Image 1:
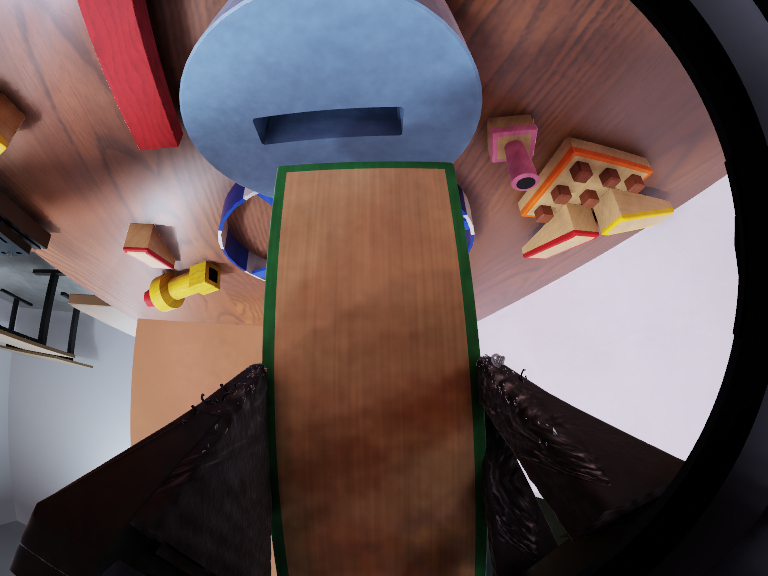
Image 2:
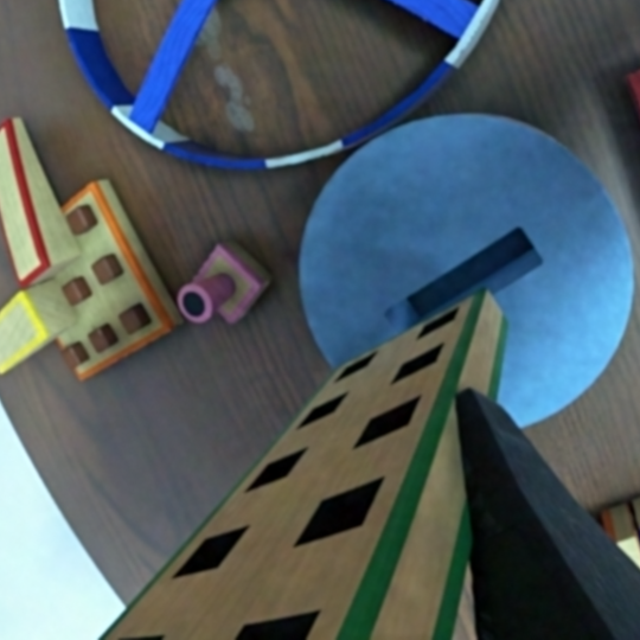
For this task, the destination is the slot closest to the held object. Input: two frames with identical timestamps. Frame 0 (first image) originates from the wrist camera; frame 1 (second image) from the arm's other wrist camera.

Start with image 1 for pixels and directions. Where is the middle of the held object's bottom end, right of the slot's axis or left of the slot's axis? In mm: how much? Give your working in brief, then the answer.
Leading end at (365, 172), slot at (328, 124)
Gap along the axis ≈ 31.8 mm
Pushed straight in, it lands at (364, 116)
Its miss has a component of 36.5 px right
Scale that way ≈ 2.32 px/mm
Offset = 36.5 / 2.32 = 15.7 mm
Answer: 15.7 mm right
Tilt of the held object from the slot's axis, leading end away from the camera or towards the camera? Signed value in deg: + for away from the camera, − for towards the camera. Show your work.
Leading end at (365, 172)
50 mm back along its center line: (369, 304)
If it were straight, that would be at (368, 302)
The difference has a component of 1.9 px away from the camera
At about 0.96 px/mm, that's 1.9 / 0.96 = 2.0 mm
Its tail end leans asin(2.0 / 50) = 2° that way, so its leading end points towards the camera
Answer: -2
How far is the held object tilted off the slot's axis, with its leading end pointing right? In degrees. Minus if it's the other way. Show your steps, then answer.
Leading end at (365, 172)
50 mm back along its center line: (369, 304)
If it were straight, that would be at (368, 302)
The difference has a component of 1.2 px right
At about 3.23 px/mm, that's 1.2 / 3.23 = 0.4 mm
Its tail end leans asin(0.4 / 50) = 0° that way
Answer: 0
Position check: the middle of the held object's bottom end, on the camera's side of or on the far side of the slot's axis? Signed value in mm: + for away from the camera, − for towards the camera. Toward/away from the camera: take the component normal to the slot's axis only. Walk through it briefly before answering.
Image 1: leading end at (365, 172), slot at (328, 124)
Image 2: leading end at (418, 348), slot at (461, 288)
Let g be the gap along the axis, d the offset away from image 1's camera, and s the offset to the right in image 1
s ≈ 15.7 mm
In image 1 it looks 17.0 mm out along the axis: 0.68 g + 0.73 d - 0.06 s = 17.0
In image 2 it looks 24.1 mm out along the axis: 0.32 g - 0.67 d + 0.67 s = 24.1
Solving: g = 31.8 mm, d = -5.1 mm
Answer: -5.1
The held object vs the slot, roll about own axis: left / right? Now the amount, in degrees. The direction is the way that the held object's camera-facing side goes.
2° right
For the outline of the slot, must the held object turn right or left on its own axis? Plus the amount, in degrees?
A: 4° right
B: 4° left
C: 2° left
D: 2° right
C
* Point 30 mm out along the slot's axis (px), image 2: (452, 315)
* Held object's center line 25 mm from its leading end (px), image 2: (403, 377)
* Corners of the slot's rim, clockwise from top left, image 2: (382, 312), (519, 225), (545, 262), (407, 346)
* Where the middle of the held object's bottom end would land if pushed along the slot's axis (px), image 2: (432, 316)
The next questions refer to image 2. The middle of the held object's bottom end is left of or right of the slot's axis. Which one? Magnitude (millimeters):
6.8 mm left
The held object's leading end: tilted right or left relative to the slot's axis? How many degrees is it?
2° right
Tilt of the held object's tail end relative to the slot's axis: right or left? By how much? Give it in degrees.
2° left
